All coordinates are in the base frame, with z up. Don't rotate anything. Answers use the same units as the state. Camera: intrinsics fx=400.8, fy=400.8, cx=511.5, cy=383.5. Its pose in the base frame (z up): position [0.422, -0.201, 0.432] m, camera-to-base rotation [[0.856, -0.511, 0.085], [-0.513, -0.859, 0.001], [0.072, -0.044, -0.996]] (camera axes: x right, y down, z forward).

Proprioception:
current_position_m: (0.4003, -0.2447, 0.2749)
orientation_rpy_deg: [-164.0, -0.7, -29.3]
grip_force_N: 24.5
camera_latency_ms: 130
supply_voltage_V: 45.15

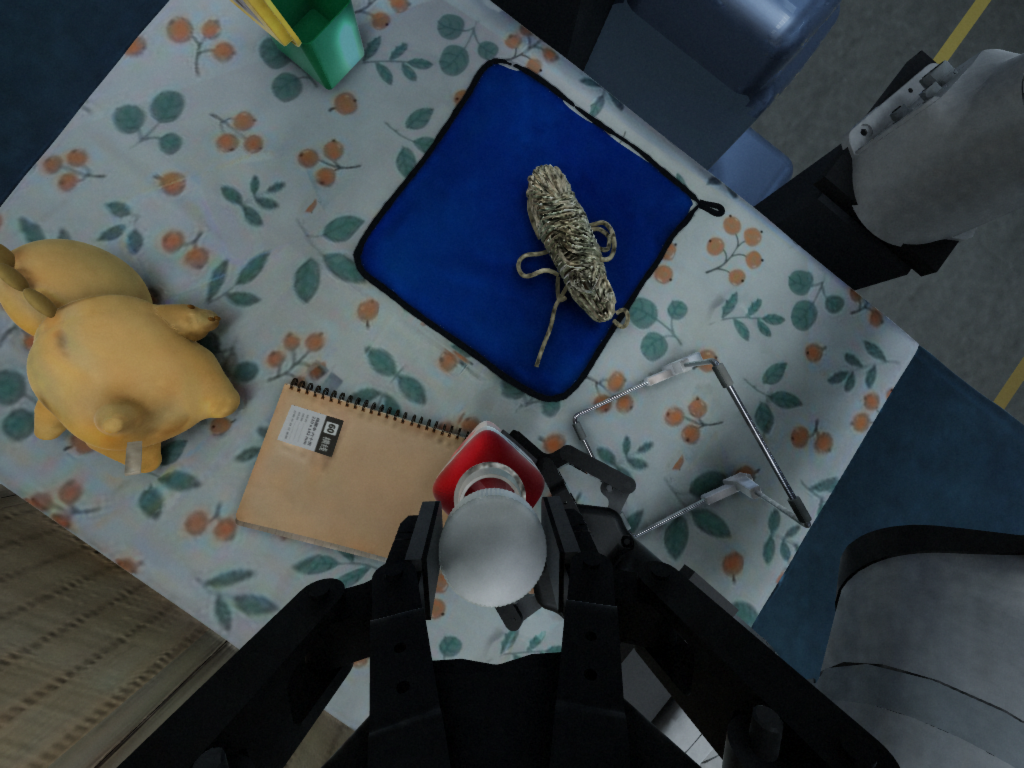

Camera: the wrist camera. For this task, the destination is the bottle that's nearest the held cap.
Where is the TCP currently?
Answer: (0.4003, -0.2447, 0.2749)
